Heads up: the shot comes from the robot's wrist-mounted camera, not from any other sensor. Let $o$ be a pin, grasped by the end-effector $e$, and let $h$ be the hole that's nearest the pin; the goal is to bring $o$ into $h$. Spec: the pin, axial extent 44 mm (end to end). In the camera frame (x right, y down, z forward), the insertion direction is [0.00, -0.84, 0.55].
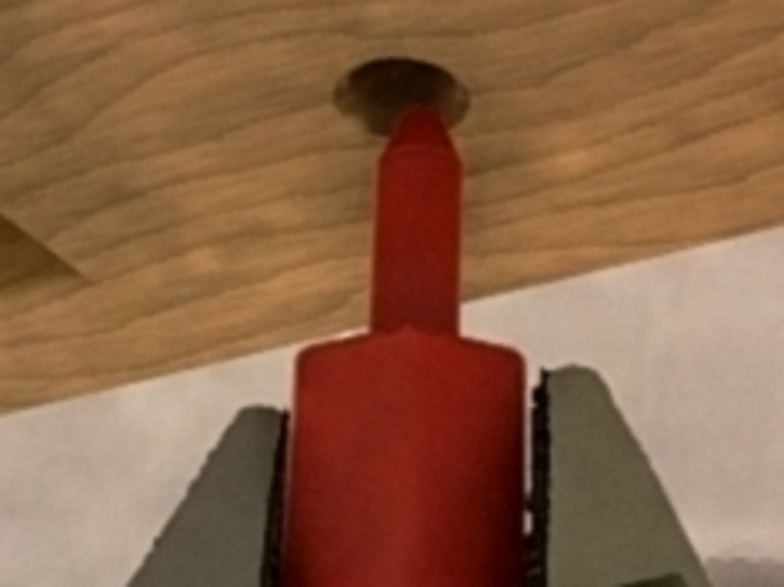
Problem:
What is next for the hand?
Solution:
Tilt the pin's tail end 7° to the near side, pivoting on its leading end. Shift the pin 1.7 mm left. Then guide it straight in.
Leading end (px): (421, 112)
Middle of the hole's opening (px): (402, 99)
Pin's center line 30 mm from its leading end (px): (409, 469)
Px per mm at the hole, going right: 12.4
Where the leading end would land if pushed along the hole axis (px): (422, 101)
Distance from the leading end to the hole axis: 1.7 mm
